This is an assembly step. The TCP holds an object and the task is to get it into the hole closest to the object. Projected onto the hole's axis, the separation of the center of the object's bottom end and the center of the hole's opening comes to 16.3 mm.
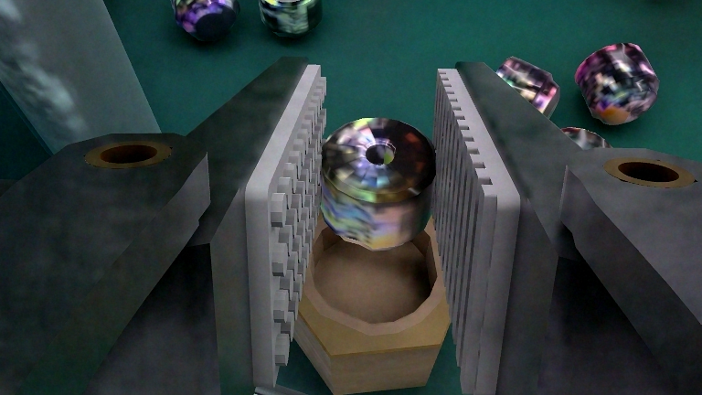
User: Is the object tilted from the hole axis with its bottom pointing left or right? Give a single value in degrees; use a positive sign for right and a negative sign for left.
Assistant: -1
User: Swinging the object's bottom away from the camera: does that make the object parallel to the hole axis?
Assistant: Yes
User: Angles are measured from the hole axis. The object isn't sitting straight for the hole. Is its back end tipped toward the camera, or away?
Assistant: Away
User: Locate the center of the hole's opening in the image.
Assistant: (374, 262)
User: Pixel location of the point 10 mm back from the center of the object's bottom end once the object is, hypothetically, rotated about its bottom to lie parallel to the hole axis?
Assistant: (376, 192)
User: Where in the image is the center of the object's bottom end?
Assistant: (374, 220)
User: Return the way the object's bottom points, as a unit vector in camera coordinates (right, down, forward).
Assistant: [-0.02, 0.65, 0.76]
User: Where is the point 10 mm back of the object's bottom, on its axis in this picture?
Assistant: (377, 182)
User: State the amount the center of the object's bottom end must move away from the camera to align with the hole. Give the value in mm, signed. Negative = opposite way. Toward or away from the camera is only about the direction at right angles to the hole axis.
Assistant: -1
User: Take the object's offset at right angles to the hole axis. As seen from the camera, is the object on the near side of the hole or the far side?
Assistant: far
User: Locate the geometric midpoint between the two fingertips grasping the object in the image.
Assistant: (379, 134)
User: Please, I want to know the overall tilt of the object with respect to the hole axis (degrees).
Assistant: 11
